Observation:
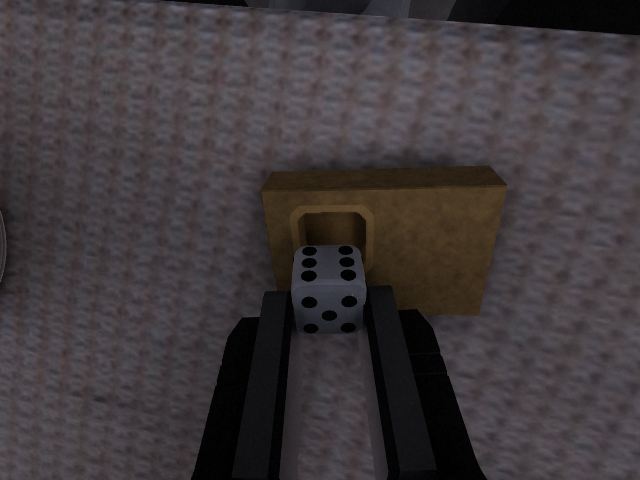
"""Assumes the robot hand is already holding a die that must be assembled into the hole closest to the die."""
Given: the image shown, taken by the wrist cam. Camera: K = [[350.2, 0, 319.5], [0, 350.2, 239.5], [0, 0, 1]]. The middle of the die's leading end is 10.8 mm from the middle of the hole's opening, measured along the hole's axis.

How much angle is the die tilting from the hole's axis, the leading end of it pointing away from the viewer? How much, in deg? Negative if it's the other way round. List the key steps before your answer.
Leading end at (327, 265)
10 mm back along its center line: (328, 296)
If it were straight, that would be at (323, 293)
The difference has a component of 3.1 px away from the viewer
At about 3.61 px/mm, that's 3.1 / 3.61 = 0.9 mm
Its back end leans asin(0.9 / 10) = 5° that way, so its leading end points toward the viewer
Answer: -5

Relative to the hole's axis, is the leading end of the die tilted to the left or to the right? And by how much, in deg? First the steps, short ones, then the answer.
Leading end at (327, 265)
10 mm back along its center line: (328, 296)
If it were straight, that would be at (323, 293)
The difference has a component of 5.6 px to the right
At about 4.68 px/mm, that's 5.6 / 4.68 = 1.2 mm
Its back end leans asin(1.2 / 10) = 7° that way, so its leading end points to the left
Answer: Left, 7 deg
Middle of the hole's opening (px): (332, 242)
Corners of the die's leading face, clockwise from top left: (294, 242), (359, 240), (357, 287), (298, 288)
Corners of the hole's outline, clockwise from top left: (296, 212), (365, 211), (365, 269), (302, 268)
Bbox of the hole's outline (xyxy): [296, 211, 365, 269]
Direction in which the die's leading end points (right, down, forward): [-0.01, -0.60, 0.80]
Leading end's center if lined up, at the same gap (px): (329, 265)
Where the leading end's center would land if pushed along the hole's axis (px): (331, 242)
